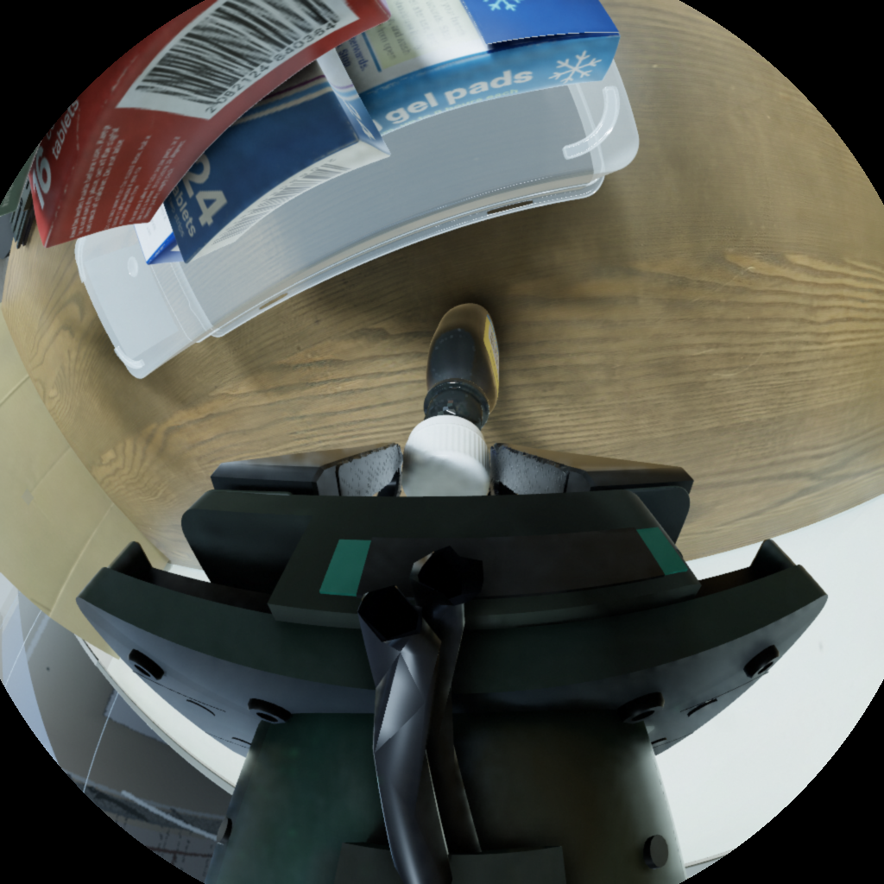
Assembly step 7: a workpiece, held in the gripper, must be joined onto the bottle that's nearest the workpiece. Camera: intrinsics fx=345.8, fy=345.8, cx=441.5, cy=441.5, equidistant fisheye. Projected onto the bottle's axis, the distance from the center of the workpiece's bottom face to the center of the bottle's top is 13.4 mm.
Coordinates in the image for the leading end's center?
(446, 446)
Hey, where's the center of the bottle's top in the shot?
(451, 430)
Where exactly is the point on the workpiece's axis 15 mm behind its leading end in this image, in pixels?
(445, 474)
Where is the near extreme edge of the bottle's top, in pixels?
(456, 406)
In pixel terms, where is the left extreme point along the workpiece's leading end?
(407, 440)
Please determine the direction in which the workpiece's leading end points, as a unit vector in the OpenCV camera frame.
[0.03, -0.62, 0.78]
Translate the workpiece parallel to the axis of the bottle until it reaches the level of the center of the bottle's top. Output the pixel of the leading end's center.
(451, 425)
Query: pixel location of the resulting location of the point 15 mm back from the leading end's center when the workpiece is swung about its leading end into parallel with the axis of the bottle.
(440, 474)
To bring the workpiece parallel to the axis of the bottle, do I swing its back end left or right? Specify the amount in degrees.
7 degrees left
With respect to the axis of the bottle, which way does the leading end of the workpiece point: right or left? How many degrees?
7 degrees left
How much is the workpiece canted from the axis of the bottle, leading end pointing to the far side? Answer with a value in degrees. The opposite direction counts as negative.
1
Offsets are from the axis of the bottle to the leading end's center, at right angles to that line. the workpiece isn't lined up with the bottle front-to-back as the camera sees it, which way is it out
forward, toward the camera
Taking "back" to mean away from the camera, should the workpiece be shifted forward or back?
back
